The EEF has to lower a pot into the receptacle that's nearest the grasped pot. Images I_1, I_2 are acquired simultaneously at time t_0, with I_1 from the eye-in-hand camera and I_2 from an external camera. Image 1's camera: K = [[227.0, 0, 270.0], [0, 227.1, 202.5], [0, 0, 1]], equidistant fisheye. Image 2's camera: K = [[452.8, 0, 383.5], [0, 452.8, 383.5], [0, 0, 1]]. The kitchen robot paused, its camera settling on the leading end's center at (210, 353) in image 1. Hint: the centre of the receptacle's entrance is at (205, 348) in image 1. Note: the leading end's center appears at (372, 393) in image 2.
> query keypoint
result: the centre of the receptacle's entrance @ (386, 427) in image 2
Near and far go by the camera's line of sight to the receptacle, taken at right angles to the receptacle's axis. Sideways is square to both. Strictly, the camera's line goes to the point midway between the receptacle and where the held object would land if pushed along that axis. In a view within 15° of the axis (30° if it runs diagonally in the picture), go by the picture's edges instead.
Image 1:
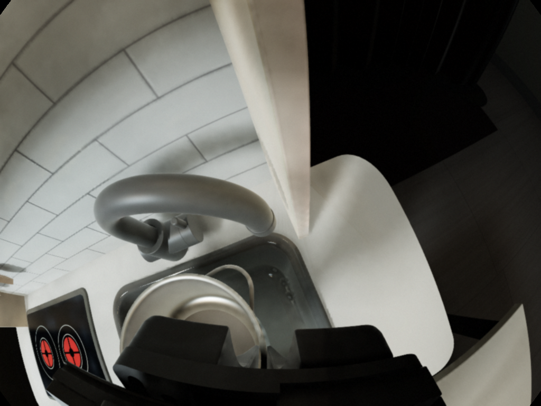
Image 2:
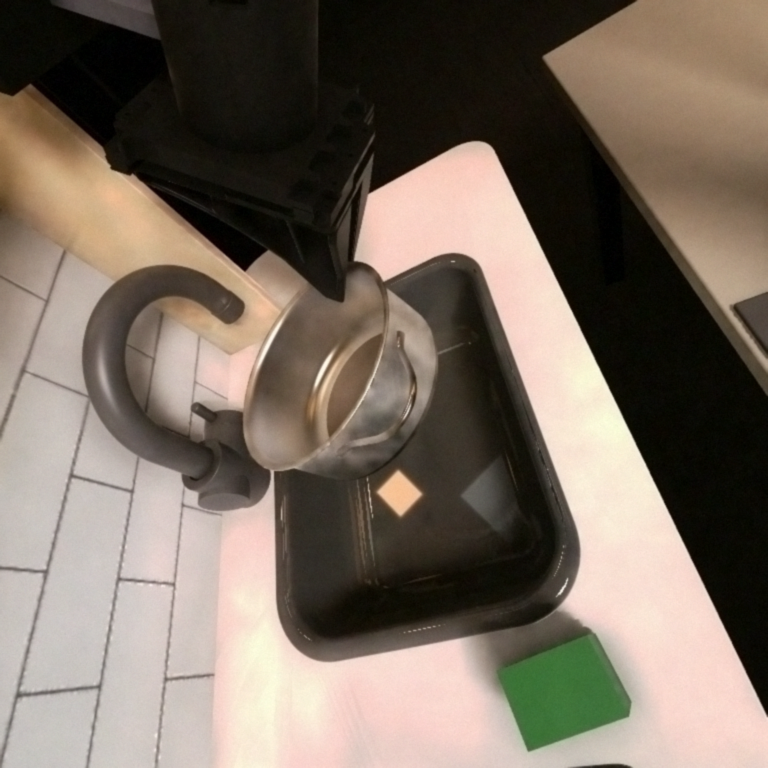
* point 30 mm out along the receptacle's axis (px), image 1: (191, 355)
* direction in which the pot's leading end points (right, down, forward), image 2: [0.68, 0.37, 0.63]
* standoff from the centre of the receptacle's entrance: 21 mm
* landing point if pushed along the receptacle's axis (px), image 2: (387, 406)
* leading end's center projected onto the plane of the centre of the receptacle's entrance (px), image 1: (219, 347)
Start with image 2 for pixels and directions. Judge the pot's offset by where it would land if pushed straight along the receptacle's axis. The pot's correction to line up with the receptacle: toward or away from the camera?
Toward
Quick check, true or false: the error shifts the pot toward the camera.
False
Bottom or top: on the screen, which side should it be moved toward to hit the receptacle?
bottom
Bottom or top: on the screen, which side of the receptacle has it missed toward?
top
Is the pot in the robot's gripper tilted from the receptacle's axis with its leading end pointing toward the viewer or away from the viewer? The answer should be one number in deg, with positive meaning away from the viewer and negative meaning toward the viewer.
-13
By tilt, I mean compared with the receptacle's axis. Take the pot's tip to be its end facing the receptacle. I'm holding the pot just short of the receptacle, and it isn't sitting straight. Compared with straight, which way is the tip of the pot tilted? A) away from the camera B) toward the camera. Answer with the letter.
B
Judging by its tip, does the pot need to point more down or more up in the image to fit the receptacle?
down
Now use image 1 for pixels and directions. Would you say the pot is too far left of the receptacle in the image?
No
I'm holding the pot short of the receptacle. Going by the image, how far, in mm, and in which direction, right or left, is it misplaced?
15 mm, right
